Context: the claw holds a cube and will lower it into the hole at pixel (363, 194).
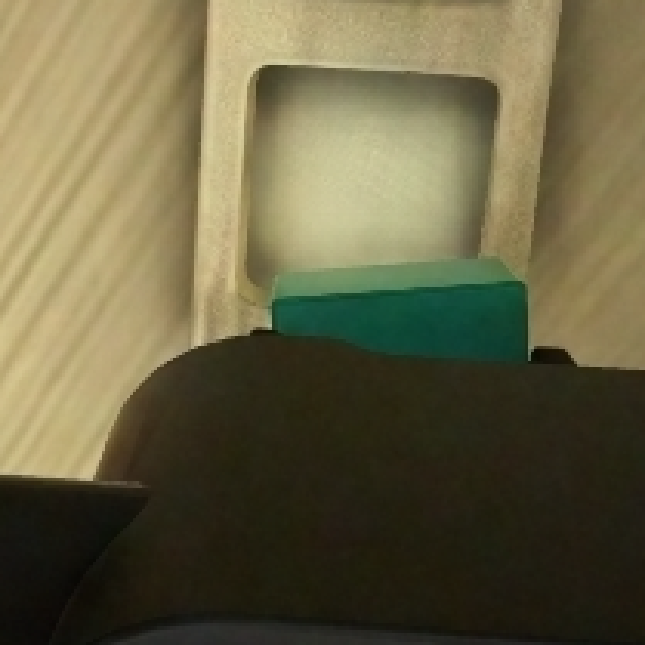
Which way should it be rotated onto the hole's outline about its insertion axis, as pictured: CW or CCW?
CW
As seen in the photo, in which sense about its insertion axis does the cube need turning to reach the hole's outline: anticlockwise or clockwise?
clockwise
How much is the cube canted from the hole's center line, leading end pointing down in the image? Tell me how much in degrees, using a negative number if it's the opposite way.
3
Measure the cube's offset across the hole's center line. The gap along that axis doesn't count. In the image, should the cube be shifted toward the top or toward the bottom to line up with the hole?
Toward the top
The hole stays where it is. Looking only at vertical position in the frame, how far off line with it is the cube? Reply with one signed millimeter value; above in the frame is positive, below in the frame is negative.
-22.9 mm
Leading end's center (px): [393, 369]
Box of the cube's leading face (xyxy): [273, 255, 510, 477]
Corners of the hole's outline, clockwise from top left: [248, 61], [504, 78], [476, 325], [233, 303]
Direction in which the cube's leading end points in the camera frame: [0.08, -0.23, 0.97]
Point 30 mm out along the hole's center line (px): [352, 226]
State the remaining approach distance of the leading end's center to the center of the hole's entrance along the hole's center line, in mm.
Unclear when looking along the axis: roughly 15 to 39 mm. A side view would help.
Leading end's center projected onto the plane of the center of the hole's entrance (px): [397, 335]
